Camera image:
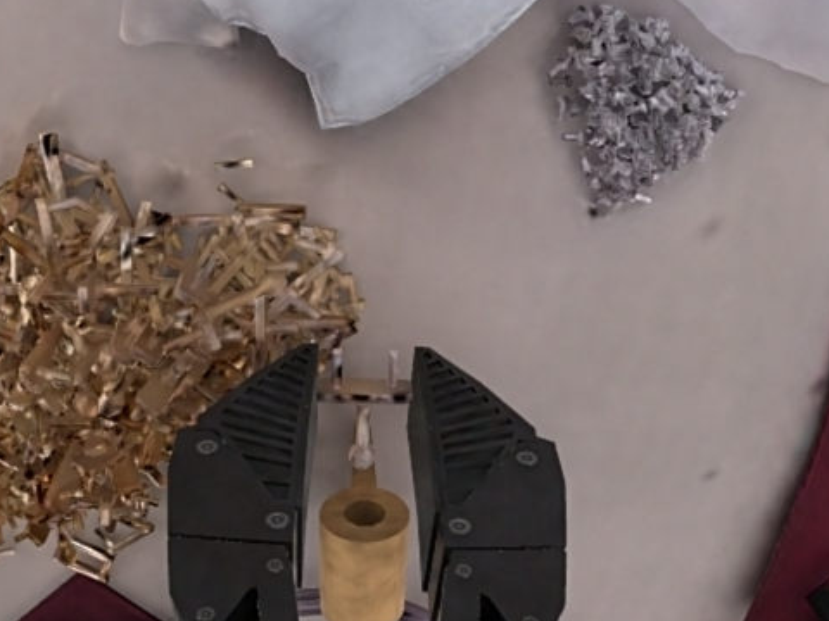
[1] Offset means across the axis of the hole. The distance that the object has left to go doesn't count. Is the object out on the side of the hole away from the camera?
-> Yes
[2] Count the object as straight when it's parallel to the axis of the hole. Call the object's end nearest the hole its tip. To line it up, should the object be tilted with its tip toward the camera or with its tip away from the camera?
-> Tilt it 5° with its tip toward the camera.
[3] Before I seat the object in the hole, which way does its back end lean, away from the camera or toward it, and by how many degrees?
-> Toward the camera, by 5 degrees.
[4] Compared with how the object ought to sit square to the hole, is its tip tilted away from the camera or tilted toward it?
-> Away from the camera
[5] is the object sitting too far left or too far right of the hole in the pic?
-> too far left
